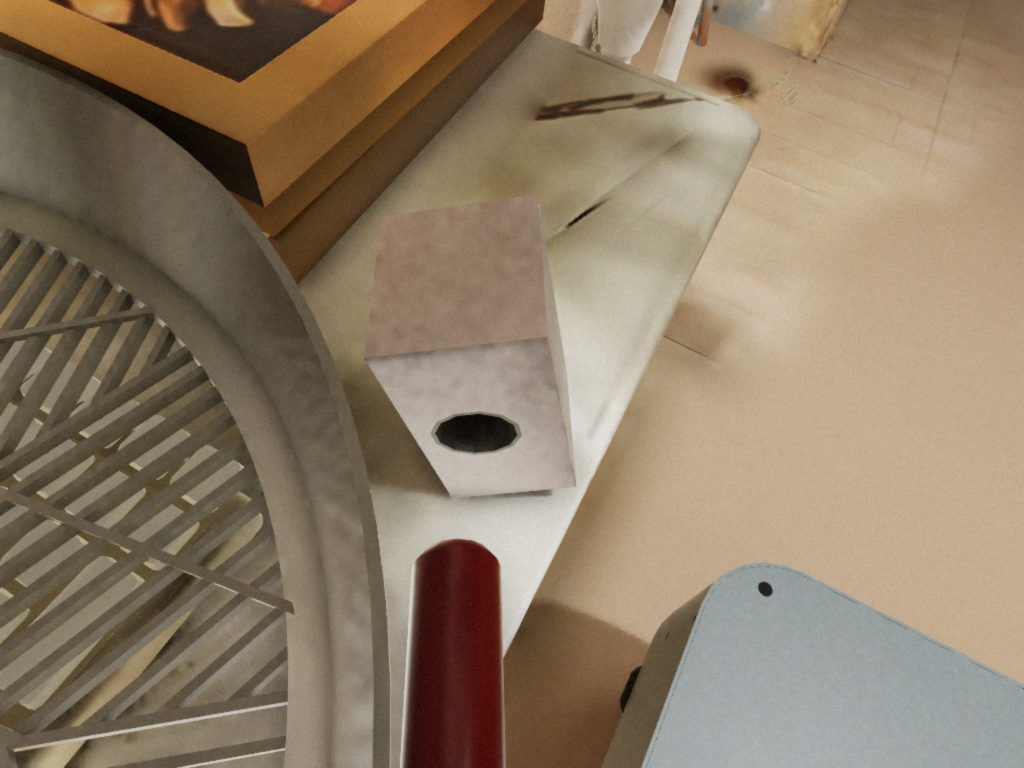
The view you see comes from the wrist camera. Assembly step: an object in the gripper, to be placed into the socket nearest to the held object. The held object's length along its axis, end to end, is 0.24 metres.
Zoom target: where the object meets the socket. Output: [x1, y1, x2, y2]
[160, 218, 710, 768]
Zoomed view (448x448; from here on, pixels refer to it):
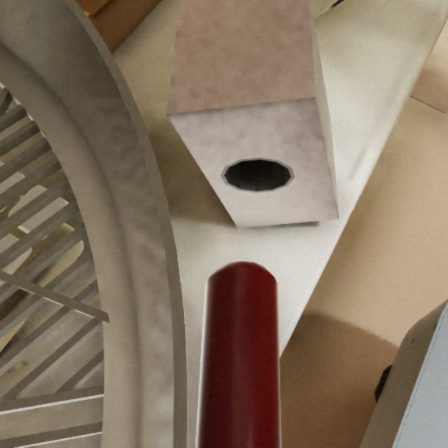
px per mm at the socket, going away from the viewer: 1.5

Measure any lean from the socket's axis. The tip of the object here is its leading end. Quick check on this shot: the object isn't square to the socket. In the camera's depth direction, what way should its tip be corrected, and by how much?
Toward the camera, 3°

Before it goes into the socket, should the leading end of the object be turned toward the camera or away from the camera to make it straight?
toward

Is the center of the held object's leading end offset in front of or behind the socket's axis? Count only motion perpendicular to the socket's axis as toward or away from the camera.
behind

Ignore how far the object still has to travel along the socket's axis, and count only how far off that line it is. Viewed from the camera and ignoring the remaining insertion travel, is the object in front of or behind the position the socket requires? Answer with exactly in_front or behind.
behind
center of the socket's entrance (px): [257, 176]
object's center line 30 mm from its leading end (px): [240, 381]
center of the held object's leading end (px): [241, 270]
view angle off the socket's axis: 62 degrees
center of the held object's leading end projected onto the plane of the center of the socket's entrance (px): [243, 178]
